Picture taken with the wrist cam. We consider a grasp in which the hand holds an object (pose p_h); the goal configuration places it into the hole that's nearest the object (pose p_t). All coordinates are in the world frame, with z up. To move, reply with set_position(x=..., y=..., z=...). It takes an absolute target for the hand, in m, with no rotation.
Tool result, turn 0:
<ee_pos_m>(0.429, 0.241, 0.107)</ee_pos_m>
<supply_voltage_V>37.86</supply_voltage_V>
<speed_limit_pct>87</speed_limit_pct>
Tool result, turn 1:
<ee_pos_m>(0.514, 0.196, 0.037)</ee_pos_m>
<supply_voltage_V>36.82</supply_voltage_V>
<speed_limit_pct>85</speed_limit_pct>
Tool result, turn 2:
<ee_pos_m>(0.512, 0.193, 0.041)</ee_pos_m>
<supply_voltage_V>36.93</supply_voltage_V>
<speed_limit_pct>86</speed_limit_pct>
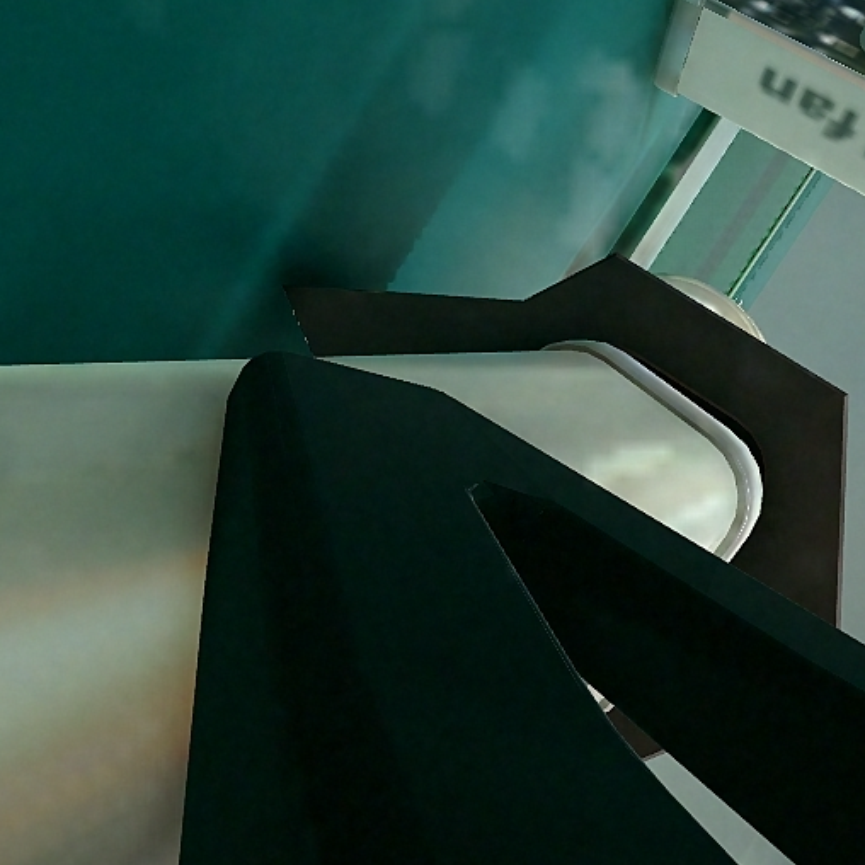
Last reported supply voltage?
36.93 V
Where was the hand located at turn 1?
(0.514, 0.196, 0.037)
